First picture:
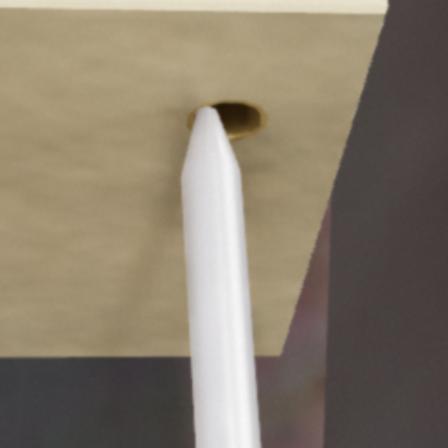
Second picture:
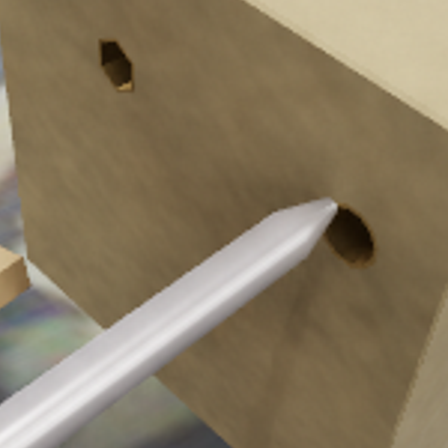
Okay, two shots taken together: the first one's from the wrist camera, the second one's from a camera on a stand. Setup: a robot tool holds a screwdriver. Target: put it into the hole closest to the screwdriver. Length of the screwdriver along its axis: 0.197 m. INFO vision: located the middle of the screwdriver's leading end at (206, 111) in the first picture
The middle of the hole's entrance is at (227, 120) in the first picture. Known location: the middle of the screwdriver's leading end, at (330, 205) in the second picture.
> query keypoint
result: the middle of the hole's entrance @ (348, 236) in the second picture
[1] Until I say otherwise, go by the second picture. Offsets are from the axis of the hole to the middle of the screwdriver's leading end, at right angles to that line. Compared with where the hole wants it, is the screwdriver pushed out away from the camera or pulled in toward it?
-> Pulled in

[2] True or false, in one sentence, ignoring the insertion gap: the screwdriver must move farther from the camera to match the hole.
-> True, it must move farther from the camera.

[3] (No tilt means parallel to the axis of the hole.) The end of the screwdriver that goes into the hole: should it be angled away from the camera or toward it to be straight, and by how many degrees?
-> Away from the camera, 3°

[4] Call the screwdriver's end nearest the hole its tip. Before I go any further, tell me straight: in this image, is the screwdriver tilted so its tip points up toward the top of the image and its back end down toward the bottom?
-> Yes

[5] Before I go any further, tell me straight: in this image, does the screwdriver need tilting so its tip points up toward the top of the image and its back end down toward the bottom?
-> No

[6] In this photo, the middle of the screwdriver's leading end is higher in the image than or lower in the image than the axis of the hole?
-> higher

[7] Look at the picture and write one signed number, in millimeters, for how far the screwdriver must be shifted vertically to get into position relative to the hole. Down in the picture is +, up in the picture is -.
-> +3.4 mm
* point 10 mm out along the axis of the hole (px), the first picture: (233, 220)
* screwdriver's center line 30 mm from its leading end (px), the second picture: (74, 391)
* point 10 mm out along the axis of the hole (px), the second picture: (276, 284)
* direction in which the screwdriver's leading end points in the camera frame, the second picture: [0.66, -0.52, 0.55]
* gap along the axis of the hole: 0.9 mm
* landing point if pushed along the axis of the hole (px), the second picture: (336, 201)
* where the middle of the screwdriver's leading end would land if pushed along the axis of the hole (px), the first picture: (206, 103)

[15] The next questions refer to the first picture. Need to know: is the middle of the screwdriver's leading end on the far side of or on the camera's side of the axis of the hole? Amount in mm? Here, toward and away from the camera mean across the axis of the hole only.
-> camera's side, 3.2 mm
